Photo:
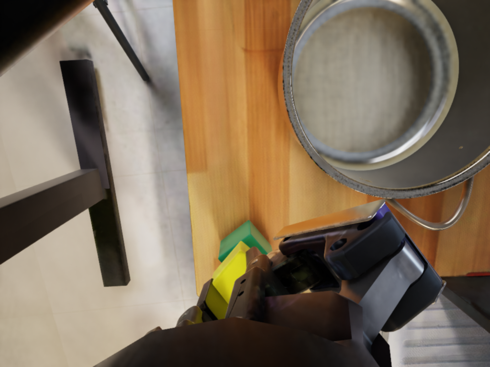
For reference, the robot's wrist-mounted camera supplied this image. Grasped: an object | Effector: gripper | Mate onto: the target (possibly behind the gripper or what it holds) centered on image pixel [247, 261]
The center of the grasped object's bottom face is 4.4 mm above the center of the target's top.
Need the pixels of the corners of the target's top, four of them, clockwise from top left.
[217, 258], [250, 234], [276, 264], [243, 287]
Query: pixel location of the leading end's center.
[243, 270]
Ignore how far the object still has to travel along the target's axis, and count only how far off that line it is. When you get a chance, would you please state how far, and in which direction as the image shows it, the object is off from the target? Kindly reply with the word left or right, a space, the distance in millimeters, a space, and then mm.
left 2.8 mm
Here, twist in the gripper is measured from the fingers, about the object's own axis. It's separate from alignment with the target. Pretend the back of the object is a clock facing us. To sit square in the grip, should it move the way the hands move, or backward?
It should move the way the hands move, 12°.
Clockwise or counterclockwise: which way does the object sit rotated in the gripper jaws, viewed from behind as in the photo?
Counterclockwise
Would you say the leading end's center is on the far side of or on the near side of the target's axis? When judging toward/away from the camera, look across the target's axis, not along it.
far side
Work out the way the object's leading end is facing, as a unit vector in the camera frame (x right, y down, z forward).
[0.00, -0.01, 1.00]
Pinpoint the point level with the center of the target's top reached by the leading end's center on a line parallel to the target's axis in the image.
[243, 266]
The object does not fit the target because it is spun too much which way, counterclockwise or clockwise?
counterclockwise
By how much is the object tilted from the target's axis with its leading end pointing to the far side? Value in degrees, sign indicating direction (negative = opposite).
13
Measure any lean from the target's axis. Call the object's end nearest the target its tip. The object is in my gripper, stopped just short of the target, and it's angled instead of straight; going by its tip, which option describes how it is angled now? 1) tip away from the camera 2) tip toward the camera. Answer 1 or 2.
1
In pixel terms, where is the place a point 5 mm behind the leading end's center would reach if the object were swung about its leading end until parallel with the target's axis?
[243, 273]
